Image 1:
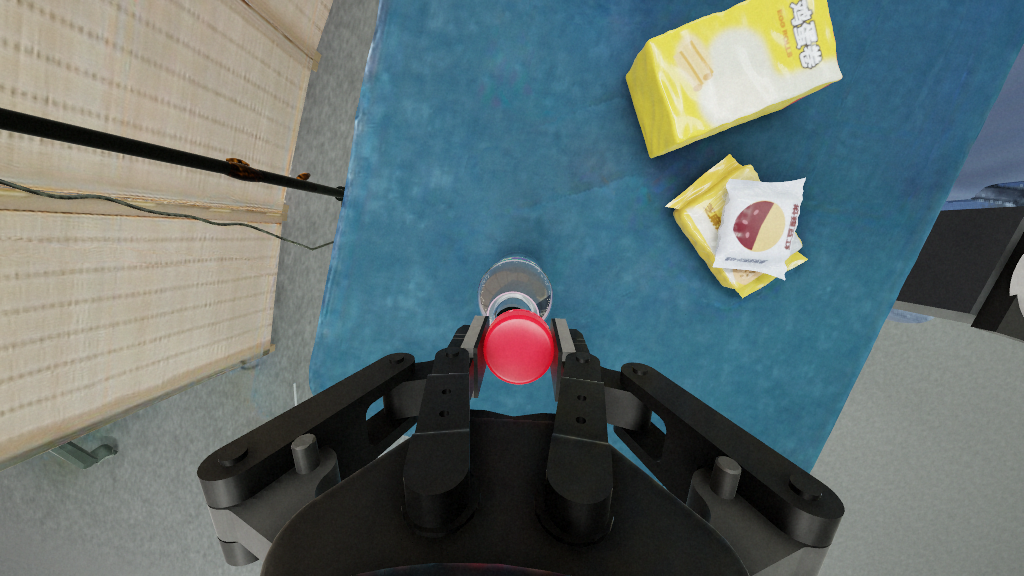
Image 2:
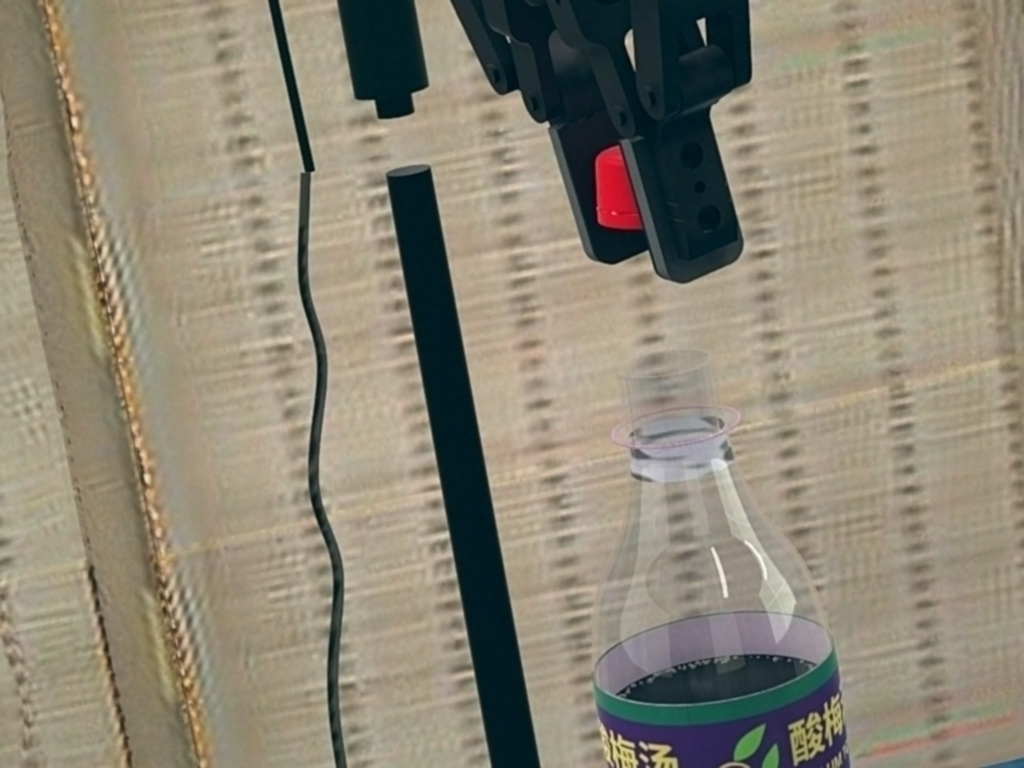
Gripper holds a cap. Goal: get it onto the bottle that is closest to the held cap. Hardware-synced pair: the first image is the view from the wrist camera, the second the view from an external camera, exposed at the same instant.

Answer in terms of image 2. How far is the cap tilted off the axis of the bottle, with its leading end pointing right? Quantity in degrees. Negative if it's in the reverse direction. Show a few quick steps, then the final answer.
Leading end at [660, 217]
10 mm back along its center line: [657, 177]
If it were straight, that would be at [654, 178]
The difference has a component of 3.7 px right
At about 4.08 px/mm, that's 3.7 / 4.08 = 0.9 mm
Its back end leans asin(0.9 / 10) = 5° that way, so its leading end points left
So: -5
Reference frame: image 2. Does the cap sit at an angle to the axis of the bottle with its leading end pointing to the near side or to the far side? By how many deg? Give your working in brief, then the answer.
If it were straight, the cap would be seen about 77° from end-on
It's seen about 80° from end-on
Its back end leans 80 - 77 = 3° to the far side, so its leading end points to the near side
So: near side, 3 deg
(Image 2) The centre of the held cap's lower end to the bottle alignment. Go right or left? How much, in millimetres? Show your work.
Leading end at [660, 217], bottle at [665, 362]
Gap along the axis ≈ 37.4 mm
Pushed straight on, it lands at [683, 362]
Its miss has a component of 17.3 px right
Scale that way ≈ 4.01 px/mm
Offset = 17.3 / 4.01 = 4.3 mm
So: left, 4.3 mm
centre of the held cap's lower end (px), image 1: [518, 341]
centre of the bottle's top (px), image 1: [512, 324]
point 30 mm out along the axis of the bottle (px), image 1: [510, 341]
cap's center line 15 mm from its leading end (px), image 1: [518, 349]
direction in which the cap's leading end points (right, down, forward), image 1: [0.03, -0.06, 1.00]
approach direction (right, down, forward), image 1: [0.03, -0.17, 0.99]
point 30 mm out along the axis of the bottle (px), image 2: [647, 247]
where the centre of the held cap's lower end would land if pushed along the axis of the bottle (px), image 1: [519, 320]
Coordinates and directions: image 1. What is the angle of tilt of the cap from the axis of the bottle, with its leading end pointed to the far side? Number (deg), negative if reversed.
6
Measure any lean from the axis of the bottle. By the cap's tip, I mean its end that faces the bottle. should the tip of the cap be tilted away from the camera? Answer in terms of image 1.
no
